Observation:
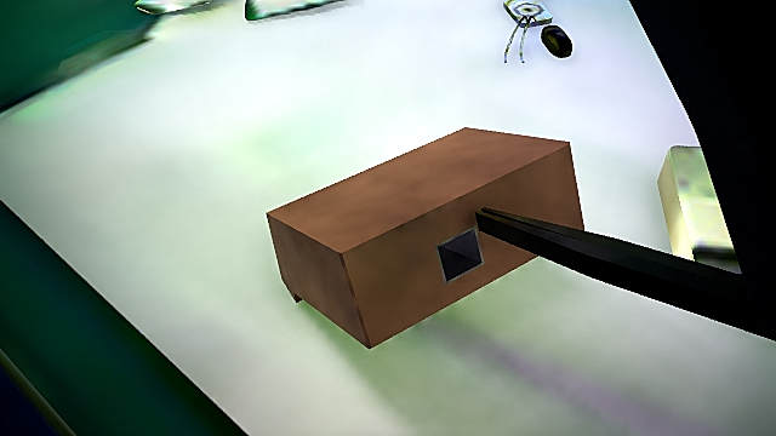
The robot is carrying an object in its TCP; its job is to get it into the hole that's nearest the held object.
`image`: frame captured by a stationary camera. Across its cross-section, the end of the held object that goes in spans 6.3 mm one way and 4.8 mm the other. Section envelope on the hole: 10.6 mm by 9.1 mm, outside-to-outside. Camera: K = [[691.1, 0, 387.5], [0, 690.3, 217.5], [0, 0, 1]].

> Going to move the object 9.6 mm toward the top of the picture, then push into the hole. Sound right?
No. That move goes the wrong way. Shift the object 9.6 mm toward the bottom of the picture. Then guide it straight in.
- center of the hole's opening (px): x=460, y=255
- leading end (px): x=481, y=218
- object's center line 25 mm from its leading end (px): x=558, y=243
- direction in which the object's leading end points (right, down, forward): [-0.50, -0.20, 0.84]
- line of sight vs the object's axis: 40 degrees
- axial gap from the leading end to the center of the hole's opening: 1.6 mm
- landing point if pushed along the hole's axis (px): x=477, y=217
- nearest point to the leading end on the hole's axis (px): x=464, y=256
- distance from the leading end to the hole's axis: 9.6 mm
